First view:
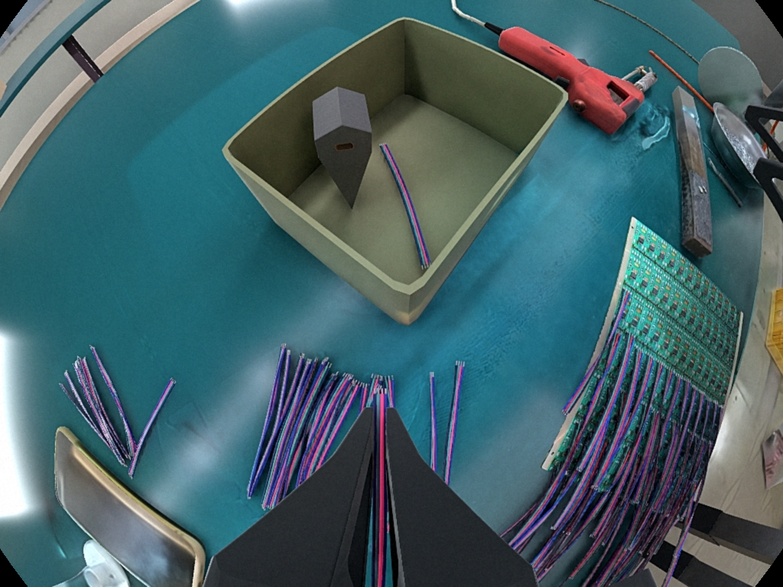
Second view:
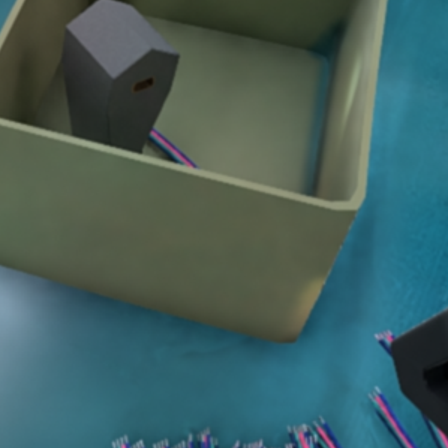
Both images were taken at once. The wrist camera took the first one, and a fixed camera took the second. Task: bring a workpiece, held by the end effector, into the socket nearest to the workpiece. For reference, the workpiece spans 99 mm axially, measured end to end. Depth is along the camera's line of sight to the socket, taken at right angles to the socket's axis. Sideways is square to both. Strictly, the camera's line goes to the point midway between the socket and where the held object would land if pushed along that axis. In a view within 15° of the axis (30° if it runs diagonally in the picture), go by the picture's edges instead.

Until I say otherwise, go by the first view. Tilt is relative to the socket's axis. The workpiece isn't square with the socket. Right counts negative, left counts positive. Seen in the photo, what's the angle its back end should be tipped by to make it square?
-11°

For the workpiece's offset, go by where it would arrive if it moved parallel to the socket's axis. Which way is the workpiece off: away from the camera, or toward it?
toward

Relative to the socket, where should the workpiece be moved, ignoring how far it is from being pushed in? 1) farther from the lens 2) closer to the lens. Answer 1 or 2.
1

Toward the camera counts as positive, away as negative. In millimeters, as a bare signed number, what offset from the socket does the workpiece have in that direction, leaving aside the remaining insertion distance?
3

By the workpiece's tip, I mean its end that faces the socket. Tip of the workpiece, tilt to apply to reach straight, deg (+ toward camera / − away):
11°

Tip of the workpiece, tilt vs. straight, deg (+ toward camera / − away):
-11°
